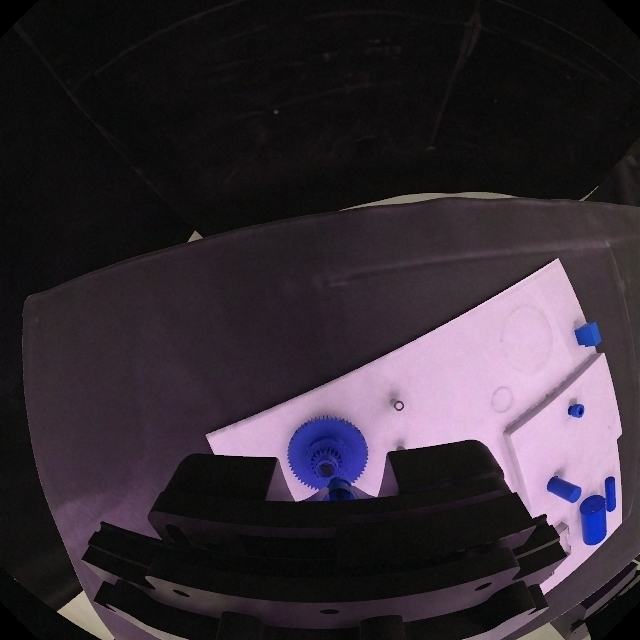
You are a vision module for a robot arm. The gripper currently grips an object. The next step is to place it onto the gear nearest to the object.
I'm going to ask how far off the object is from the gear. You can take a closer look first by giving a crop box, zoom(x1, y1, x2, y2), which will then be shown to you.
zoom(290, 420, 390, 520)
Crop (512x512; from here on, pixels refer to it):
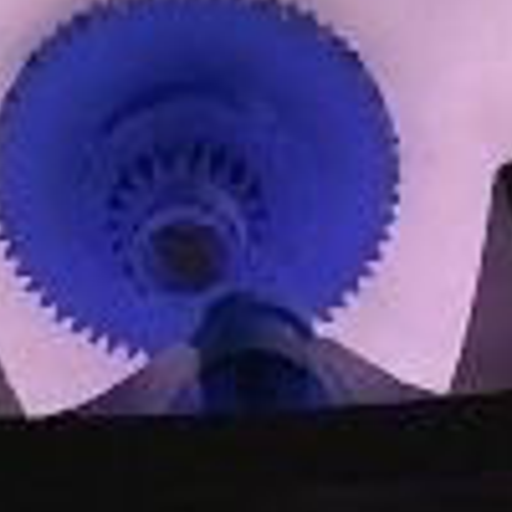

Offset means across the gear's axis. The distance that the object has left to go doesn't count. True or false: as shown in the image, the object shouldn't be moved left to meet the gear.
False

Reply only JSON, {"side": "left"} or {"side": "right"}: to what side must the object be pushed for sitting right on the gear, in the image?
{"side": "left"}

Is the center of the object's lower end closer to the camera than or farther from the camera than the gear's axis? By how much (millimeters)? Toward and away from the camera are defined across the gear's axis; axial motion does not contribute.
Farther, 2 mm

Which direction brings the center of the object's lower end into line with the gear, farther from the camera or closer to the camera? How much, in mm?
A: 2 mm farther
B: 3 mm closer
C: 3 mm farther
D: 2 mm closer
D

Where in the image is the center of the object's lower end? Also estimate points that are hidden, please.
(253, 343)

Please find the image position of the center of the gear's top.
(184, 256)

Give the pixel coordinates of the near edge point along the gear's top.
(184, 201)

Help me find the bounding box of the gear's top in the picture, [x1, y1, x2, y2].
[125, 202, 244, 308]

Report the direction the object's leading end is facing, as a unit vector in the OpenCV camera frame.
[0.06, 0.10, 0.99]

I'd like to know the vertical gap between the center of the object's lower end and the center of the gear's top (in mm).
26 mm

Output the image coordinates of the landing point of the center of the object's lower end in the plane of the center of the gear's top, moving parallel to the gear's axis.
(248, 266)

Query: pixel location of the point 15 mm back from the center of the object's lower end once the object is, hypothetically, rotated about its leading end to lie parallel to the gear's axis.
(256, 398)

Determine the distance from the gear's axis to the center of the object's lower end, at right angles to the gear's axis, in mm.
8 mm
